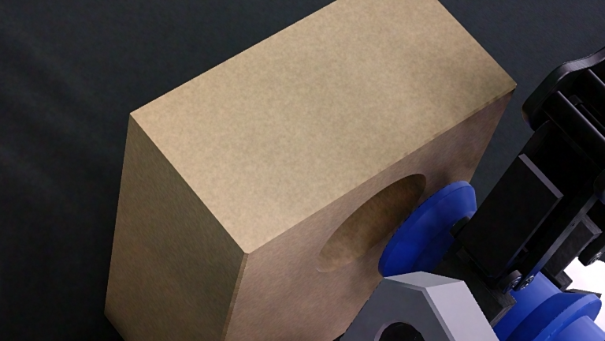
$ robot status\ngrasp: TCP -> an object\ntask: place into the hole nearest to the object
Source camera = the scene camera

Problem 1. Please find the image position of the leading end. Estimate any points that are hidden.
[423, 228]
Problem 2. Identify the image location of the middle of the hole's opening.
[371, 223]
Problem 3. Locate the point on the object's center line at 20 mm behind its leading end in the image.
[479, 281]
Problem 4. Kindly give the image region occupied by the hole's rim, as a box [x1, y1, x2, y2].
[316, 173, 426, 272]
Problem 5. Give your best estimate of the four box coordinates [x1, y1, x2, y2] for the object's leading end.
[377, 180, 468, 275]
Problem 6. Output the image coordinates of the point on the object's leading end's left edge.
[379, 273]
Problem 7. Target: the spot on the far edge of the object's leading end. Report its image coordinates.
[434, 241]
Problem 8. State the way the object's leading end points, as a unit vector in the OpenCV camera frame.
[-0.67, -0.65, 0.37]
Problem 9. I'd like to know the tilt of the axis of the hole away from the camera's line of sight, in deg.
74
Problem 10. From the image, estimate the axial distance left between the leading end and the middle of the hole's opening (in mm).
7.1
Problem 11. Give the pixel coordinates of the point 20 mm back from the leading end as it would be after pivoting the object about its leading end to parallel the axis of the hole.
[475, 286]
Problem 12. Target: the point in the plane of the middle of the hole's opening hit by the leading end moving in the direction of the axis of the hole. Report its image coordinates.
[405, 207]
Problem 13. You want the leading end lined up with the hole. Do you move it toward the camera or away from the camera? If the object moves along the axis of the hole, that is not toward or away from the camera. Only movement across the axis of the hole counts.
Toward
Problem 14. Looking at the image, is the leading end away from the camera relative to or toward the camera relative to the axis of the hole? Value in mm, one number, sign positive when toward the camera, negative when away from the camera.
-9.5
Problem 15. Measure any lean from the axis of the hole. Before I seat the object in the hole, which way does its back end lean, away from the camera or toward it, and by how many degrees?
Toward the camera, by 2 degrees.
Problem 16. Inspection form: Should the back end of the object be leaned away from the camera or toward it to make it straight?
The back end should be leaned 2° away from the camera.
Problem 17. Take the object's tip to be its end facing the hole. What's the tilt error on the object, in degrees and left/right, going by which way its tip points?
5° left
